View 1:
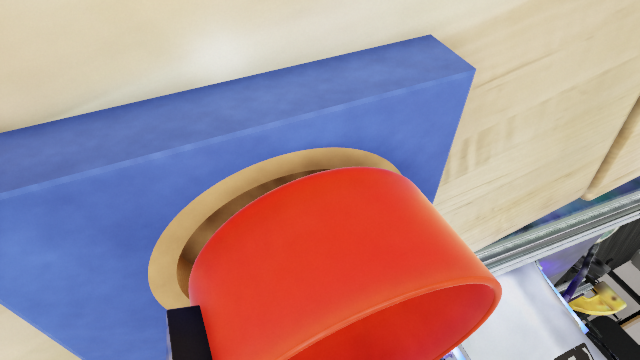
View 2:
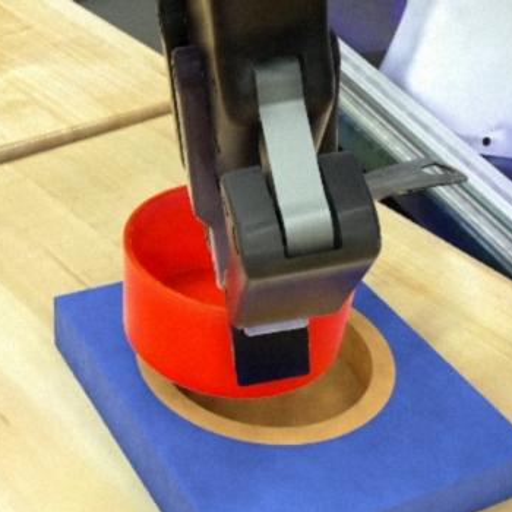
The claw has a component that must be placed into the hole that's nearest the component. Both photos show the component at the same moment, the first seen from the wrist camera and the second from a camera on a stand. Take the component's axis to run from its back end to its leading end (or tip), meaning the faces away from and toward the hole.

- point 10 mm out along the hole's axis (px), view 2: (269, 329)
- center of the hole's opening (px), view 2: (266, 352)
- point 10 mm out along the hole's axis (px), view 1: (302, 276)
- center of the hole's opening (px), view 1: (292, 251)
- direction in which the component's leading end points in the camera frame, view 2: [-0.10, 0.77, 0.63]

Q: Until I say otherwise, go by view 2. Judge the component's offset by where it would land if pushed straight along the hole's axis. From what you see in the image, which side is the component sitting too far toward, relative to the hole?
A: The left

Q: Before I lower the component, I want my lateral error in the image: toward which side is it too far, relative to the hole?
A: The left.
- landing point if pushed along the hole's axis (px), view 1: (300, 225)
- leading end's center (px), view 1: (312, 252)
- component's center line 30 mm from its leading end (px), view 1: (357, 350)
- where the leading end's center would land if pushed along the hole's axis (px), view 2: (228, 355)

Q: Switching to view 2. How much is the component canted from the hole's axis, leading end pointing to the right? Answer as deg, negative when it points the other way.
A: 0
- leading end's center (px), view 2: (231, 330)

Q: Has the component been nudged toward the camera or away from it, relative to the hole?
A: Toward it

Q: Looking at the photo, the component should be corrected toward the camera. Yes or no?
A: No

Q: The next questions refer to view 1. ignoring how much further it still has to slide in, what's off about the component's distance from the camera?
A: it's too close
